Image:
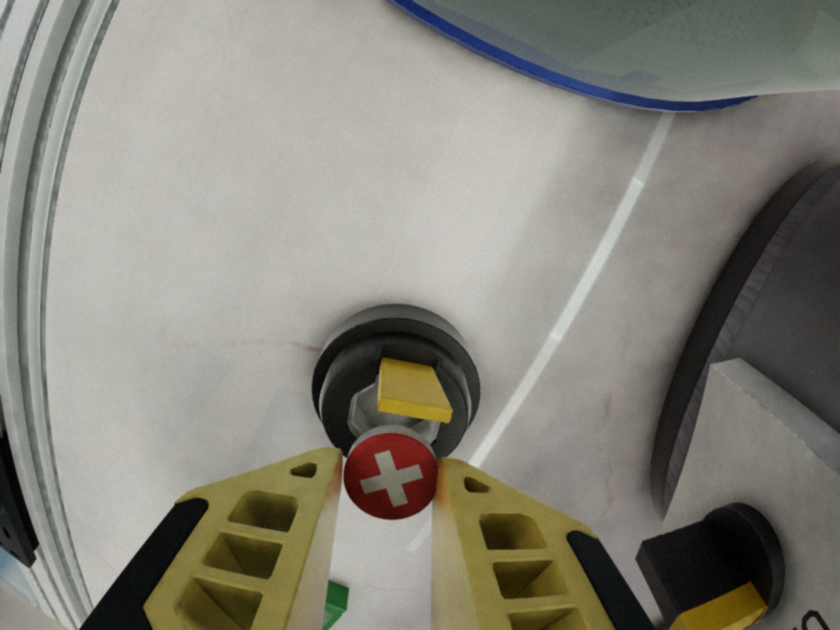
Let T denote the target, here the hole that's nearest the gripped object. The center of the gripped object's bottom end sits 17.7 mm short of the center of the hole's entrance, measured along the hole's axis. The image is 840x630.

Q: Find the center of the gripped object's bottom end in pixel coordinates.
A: (391,466)
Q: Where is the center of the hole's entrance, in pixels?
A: (393,425)
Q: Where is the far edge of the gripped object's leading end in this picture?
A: (390,505)
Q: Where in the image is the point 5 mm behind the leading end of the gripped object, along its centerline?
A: (391,474)
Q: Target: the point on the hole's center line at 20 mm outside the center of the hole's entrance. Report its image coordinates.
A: (391,473)
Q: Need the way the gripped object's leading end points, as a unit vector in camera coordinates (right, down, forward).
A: [-0.06, -0.01, 1.00]
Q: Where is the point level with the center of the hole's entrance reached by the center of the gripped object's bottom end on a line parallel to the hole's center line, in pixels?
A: (393,425)
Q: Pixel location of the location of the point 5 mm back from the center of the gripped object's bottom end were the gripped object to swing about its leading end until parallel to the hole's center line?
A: (390,480)
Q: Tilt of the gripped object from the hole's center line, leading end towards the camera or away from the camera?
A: away
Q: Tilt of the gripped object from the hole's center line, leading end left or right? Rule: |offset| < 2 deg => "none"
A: none
